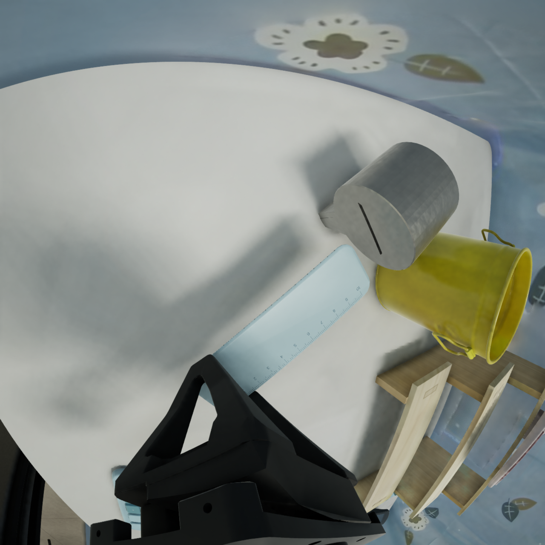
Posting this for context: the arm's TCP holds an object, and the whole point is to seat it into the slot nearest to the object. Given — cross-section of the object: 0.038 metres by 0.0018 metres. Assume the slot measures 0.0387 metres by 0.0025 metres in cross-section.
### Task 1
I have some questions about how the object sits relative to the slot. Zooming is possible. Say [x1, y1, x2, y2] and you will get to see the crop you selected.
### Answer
[180, 80, 440, 340]
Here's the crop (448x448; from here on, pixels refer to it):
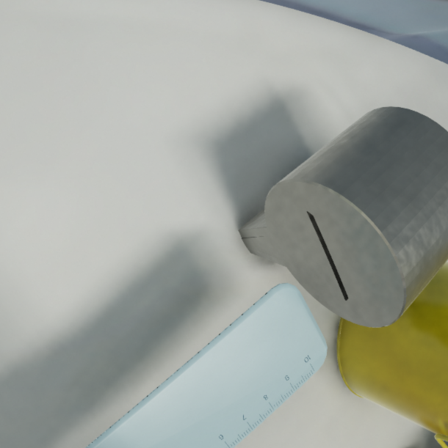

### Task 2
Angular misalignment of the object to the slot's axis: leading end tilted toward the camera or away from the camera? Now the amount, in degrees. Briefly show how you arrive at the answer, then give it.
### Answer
If it were straight, the object would be seen about 65° from end-on
It's seen about 69° from end-on
Its rear end leans 69 - 65 = 4° away from the camera, so its leading end points toward the camera
So: toward, 4°

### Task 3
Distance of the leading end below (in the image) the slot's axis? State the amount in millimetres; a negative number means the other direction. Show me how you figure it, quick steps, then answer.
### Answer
Leading end at (314, 316), slot at (329, 258)
Gap along the axis ≈ 17.9 mm
Pushed straight in, it lands at (345, 284)
Its miss has a component of 30.1 px down in the image
Scale that way ≈ 2.86 px/mm
Offset = 30.1 / 2.86 = 10.5 mm
So: 10.5

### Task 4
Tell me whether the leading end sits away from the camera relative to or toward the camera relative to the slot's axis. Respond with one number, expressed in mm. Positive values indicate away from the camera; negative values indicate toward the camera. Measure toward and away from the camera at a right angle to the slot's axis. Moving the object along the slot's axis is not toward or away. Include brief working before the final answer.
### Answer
Leading end at (314, 316), slot at (329, 258)
Gap along the axis ≈ 17.9 mm
Pushed straight in, it lands at (345, 284)
Its miss has a component of 6.6 px away from the camera
Scale that way ≈ 1.44 px/mm
Offset = 6.6 / 1.44 = 4.6 mm
So: 4.6

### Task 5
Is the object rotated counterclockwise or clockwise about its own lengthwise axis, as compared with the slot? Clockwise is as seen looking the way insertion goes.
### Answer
counterclockwise

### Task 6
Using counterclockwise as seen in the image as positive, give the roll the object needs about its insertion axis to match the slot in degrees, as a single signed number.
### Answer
-2
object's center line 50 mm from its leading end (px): (204, 416)
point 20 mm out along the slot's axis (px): (292, 293)
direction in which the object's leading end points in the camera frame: [0.76, -0.64, 0.11]
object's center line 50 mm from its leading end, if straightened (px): (207, 418)
